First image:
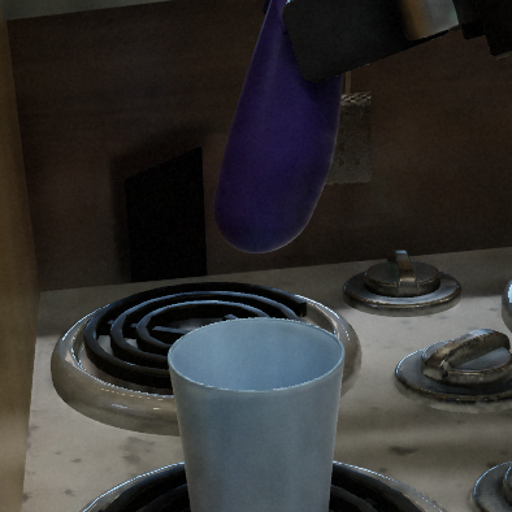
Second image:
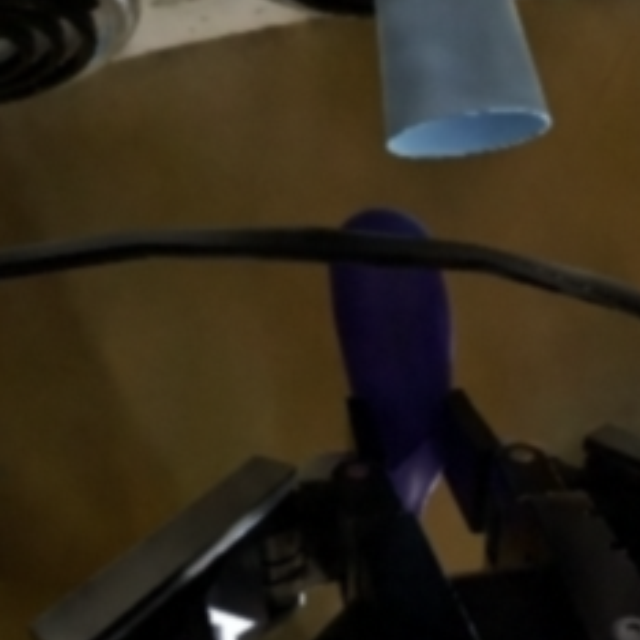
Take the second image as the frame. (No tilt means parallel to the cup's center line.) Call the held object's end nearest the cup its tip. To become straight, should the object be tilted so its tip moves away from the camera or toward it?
It should be tilted so its tip moves toward the camera.
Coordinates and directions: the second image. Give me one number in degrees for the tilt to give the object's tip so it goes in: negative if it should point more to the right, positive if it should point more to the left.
-2°
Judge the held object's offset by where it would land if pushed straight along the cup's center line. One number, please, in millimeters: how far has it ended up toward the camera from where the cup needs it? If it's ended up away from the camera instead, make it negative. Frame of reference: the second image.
+5.5 mm
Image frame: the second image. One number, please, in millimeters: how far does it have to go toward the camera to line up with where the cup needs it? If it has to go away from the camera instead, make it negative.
-5.5 mm
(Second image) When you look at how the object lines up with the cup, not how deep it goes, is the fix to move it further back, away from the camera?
Yes
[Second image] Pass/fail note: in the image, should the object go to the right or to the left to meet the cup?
To the right
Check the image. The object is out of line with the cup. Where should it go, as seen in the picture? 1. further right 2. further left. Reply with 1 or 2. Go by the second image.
1
